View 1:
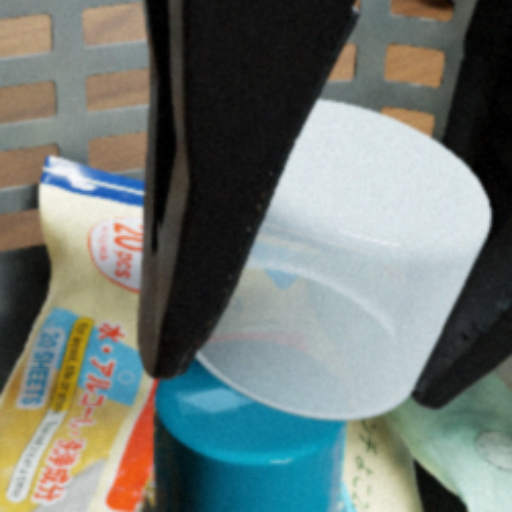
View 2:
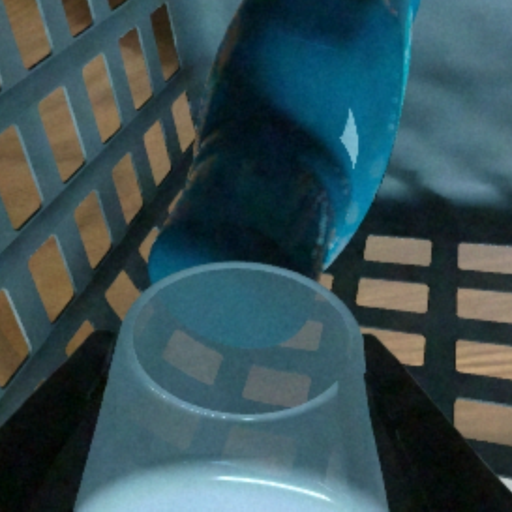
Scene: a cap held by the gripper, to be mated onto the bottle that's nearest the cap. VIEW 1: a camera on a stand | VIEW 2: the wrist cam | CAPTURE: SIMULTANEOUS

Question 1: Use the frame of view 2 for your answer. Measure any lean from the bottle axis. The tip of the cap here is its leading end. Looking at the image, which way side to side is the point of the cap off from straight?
Left
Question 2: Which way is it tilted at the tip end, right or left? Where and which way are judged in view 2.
left
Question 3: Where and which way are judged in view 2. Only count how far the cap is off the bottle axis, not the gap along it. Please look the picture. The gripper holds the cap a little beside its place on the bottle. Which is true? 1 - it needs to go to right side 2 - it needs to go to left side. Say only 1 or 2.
2
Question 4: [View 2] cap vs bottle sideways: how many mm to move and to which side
5.1 mm, left
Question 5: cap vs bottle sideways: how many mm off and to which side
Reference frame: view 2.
5.1 mm, right
